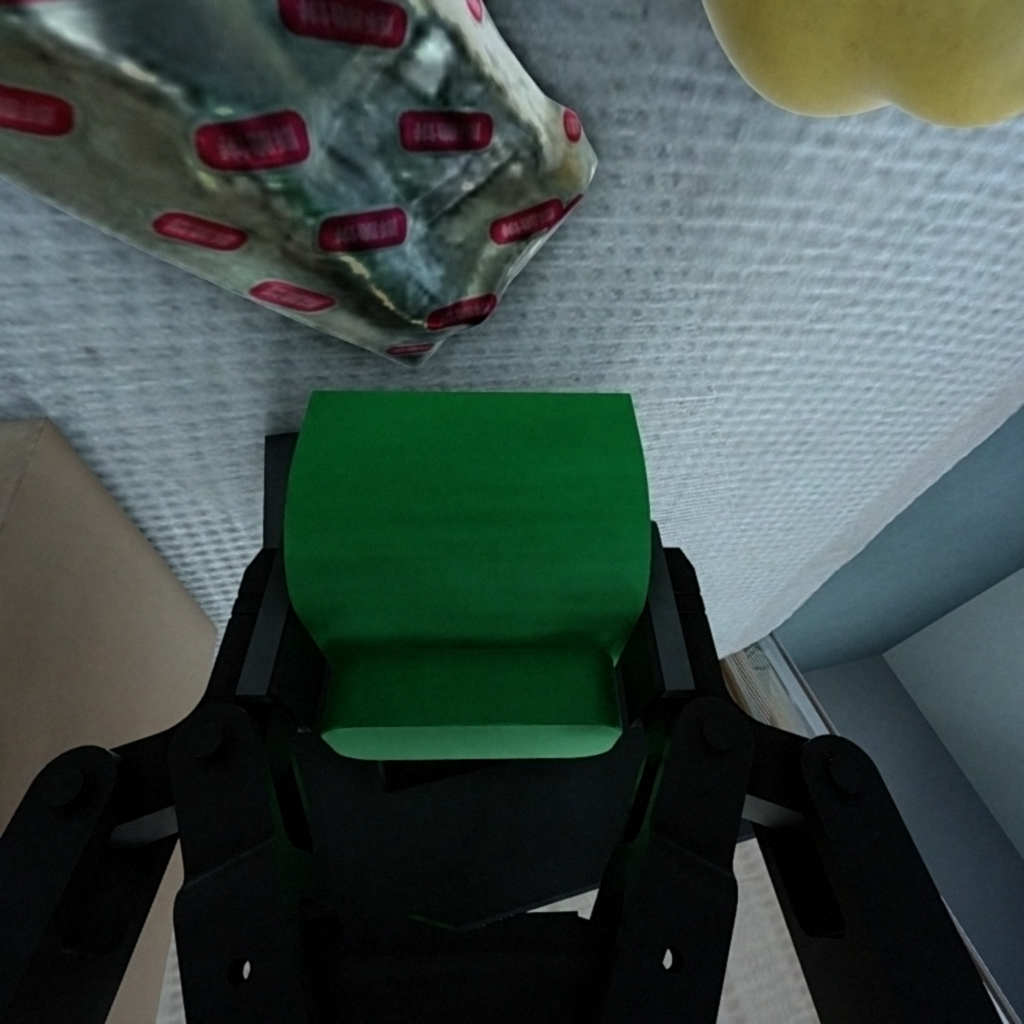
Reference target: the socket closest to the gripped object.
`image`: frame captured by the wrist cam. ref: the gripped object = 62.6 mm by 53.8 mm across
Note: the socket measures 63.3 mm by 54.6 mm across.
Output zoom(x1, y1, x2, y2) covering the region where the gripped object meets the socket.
zoom(160, 360, 680, 880)
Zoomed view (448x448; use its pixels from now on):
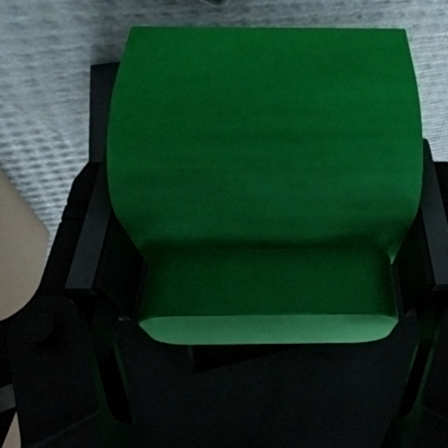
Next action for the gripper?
Tilt the gripped object's tail end 2° right, pivoting on its leading end. Roll it 13° counterclockwise, as seen from its tail end. Move the gripped object 3 mm away from the camera. Then push it straight in.
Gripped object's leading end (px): (273, 248)
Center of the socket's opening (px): (273, 264)
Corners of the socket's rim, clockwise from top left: (171, 212), (337, 180), (387, 322), (188, 375)
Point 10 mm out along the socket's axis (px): (273, 253)
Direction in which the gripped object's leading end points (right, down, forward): [-0.03, 0.59, 0.81]
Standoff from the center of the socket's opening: 21 mm
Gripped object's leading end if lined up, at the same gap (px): (274, 238)
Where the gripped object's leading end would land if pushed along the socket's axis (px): (273, 273)
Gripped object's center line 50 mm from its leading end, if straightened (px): (277, 155)
